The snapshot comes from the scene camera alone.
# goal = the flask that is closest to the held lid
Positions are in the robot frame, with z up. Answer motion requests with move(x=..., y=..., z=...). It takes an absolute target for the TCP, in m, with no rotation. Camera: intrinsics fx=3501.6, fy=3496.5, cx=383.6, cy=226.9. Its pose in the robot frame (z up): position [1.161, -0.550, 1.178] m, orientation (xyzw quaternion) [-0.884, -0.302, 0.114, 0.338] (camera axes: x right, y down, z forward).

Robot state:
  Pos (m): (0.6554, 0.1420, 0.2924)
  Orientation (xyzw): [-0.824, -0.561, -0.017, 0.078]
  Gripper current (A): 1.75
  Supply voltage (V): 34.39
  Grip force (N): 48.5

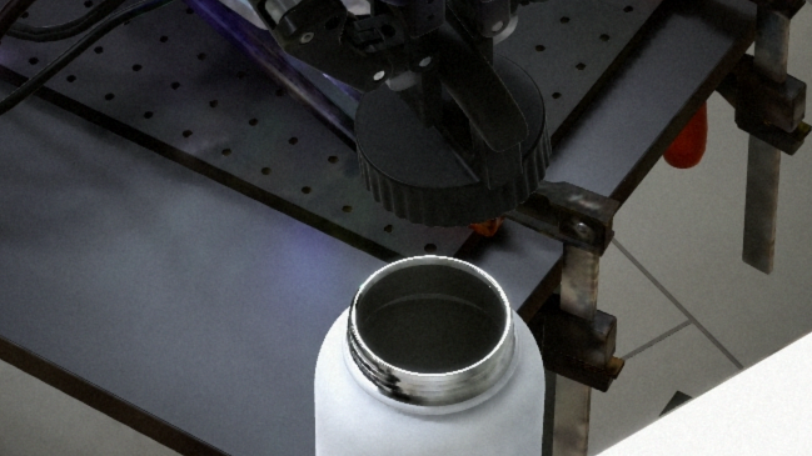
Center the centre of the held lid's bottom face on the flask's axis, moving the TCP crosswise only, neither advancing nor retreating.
move(x=0.6424, y=0.1471, z=0.2924)

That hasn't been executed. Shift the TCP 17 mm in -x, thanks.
move(x=0.6384, y=0.1420, z=0.2924)

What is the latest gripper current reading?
1.75 A
